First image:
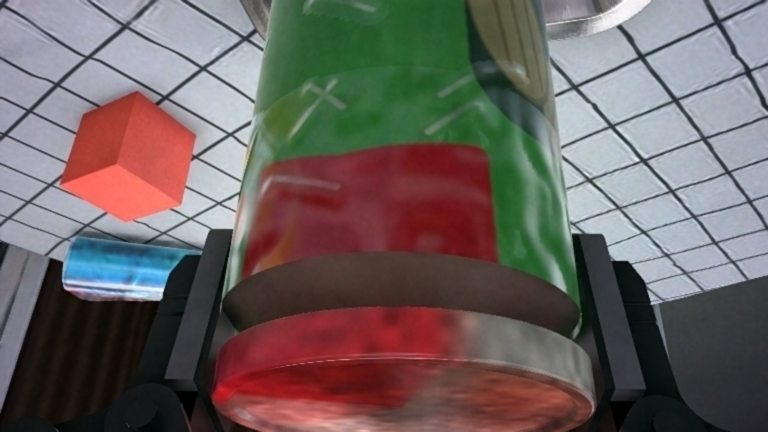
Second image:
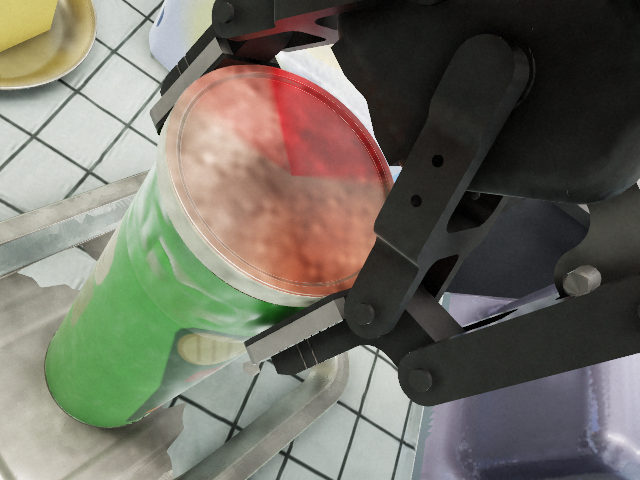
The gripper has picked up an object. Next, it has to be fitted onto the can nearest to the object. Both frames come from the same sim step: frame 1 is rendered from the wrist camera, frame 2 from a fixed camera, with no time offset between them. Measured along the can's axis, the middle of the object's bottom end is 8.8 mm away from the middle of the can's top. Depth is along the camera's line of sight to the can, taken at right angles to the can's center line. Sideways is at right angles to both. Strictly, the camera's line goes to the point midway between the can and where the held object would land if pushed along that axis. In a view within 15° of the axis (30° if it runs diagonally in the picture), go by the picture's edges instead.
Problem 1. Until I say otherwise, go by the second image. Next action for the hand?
Move the object 0.9 mm to the right and 3.5 mm away from the viewer. Then push it straight on.
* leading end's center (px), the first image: [402, 374]
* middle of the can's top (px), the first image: [399, 323]
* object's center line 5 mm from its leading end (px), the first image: [402, 401]
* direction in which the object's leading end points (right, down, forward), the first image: [0.03, -0.87, 0.50]
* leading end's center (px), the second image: [281, 186]
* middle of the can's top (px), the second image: [276, 196]
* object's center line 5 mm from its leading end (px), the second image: [290, 177]
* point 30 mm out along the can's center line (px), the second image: [330, 140]
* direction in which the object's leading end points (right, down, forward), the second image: [-0.51, 0.40, 0.76]
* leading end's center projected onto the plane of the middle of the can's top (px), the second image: [267, 200]
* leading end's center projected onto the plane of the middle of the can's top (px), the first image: [403, 329]
